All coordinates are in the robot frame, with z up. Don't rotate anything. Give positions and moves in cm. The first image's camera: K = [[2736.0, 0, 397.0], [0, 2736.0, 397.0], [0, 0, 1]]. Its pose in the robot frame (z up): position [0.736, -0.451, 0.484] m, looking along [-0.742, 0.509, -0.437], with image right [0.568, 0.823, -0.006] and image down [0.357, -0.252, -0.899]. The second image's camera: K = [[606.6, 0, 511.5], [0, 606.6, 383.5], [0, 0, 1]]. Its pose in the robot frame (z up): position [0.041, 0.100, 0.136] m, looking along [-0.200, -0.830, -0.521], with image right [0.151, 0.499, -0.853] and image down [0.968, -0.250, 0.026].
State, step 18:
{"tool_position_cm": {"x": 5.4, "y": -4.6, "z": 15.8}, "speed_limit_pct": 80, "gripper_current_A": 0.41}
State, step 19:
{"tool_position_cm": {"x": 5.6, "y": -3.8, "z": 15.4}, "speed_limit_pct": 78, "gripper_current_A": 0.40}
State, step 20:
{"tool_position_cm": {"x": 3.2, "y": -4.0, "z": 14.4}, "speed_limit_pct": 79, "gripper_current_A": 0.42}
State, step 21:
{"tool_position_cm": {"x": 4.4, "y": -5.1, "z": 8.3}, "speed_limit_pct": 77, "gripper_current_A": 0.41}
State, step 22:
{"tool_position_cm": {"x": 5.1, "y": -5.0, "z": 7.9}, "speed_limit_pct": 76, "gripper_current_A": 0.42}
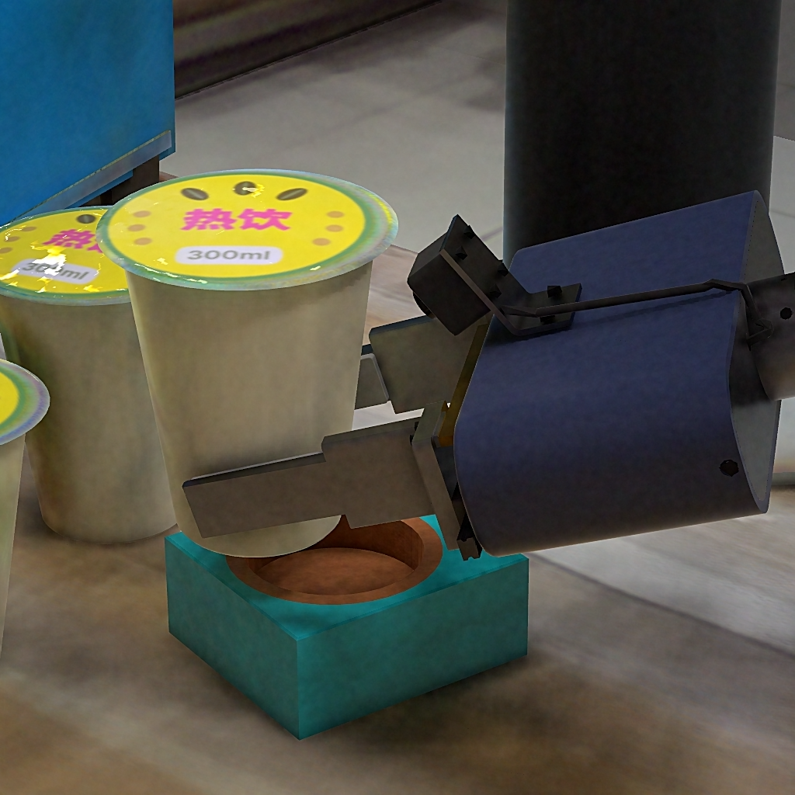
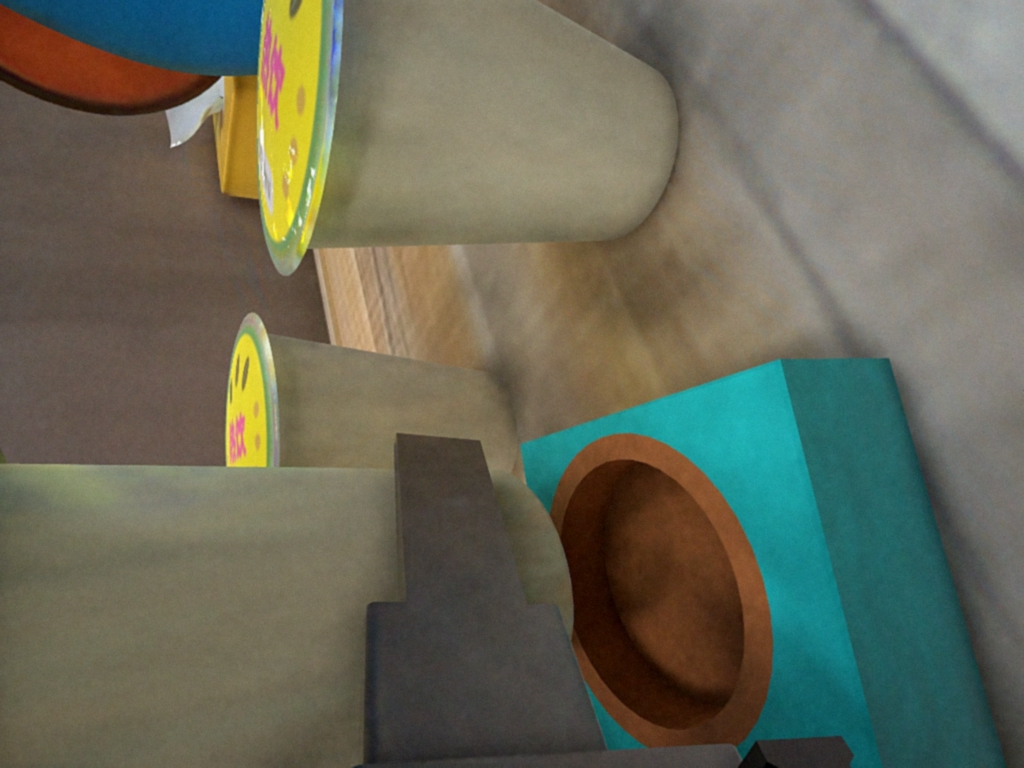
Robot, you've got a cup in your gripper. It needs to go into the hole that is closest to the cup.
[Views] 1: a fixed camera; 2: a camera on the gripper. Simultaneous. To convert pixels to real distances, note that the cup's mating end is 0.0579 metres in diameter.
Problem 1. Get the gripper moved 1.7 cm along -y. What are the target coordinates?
{"x": 5.1, "y": -6.7, "z": 7.9}
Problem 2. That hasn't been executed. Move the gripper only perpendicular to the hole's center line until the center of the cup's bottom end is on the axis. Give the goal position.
{"x": 5.7, "y": -2.5, "z": 7.9}
